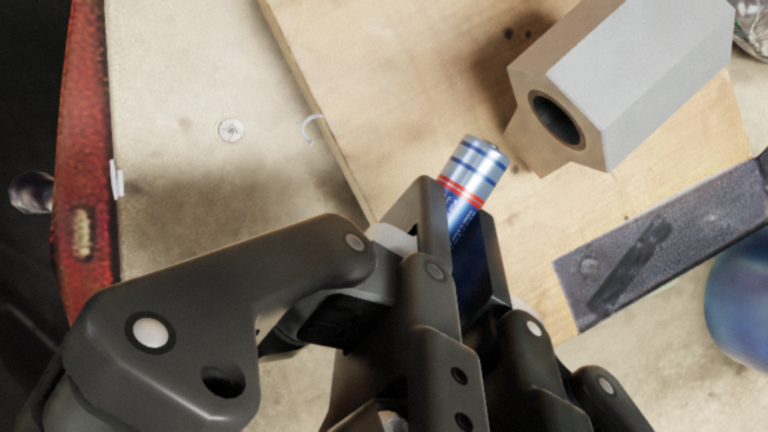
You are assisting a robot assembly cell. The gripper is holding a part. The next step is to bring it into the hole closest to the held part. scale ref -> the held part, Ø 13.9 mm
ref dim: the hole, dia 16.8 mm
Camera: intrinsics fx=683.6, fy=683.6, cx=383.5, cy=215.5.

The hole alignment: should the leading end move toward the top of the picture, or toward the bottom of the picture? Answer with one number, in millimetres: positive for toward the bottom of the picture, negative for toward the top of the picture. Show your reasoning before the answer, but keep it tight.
Leading end at (490, 143), hole at (556, 120)
Gap along the axis ≈ 17.7 mm
Pushed straight in, it lands at (541, 98)
Its miss has a component of 27.0 px toward the top of the picture
Scale that way ≈ 3.87 px/mm
Offset = 27.0 / 3.87 = 7.0 mm
Answer: 7.0
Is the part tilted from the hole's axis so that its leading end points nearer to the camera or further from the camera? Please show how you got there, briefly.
Leading end at (490, 143)
10 mm back along its center line: (469, 176)
If it were straight, that would be at (462, 169)
The difference has a component of 1.1 px further from the camera
At about 0.81 px/mm, that's 1.1 / 0.81 = 1.4 mm
Its tail end leans asin(1.4 / 10) = 8° that way, so its leading end points nearer to the camera
Answer: Nearer
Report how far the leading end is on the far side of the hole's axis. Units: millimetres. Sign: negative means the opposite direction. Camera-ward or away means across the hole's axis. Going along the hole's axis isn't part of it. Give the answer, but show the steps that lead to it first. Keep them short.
Leading end at (490, 143), hole at (556, 120)
Gap along the axis ≈ 17.7 mm
Pushed straight in, it lands at (541, 98)
Its miss has a component of 4.3 px nearer to the camera
Scale that way ≈ 1.38 px/mm
Offset = 4.3 / 1.38 = 3.1 mm
Answer: -3.1
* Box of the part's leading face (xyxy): [468, 128, 513, 157]
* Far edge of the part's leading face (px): (488, 145)
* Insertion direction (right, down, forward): [0.74, -0.67, 0.07]
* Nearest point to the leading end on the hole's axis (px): (506, 165)
